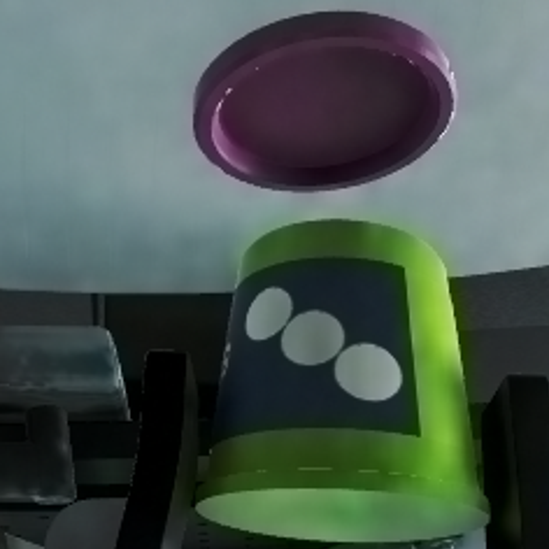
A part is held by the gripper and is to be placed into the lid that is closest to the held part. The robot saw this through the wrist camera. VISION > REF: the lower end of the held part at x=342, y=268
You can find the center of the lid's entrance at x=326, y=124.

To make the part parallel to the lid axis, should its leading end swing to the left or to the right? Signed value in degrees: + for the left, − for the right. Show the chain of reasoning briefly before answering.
Leading end at x=342, y=268
30 mm back along its center line: x=335, y=425
If it were straight, that would be at x=361, y=424
The difference has a component of 25.8 px to the left
At about 5.93 px/mm, that's 25.8 / 5.93 = 4.4 mm
Its back end leans asin(4.4 / 30) = 8° that way, so its leading end points to the right
Answer: 8

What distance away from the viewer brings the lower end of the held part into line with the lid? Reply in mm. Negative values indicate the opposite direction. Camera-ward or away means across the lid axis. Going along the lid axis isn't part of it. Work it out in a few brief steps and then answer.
Leading end at x=342, y=268, lid at x=326, y=124
Gap along the axis ≈ 26.4 mm
Pushed straight in, it lands at x=328, y=153
Its miss has a component of 29.4 px away from the viewer
Scale that way ≈ 3.08 px/mm
Offset = 29.4 / 3.08 = 9.5 mm
Answer: -9.5
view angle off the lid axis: 52°
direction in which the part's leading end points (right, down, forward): [0.04, -0.89, 0.45]
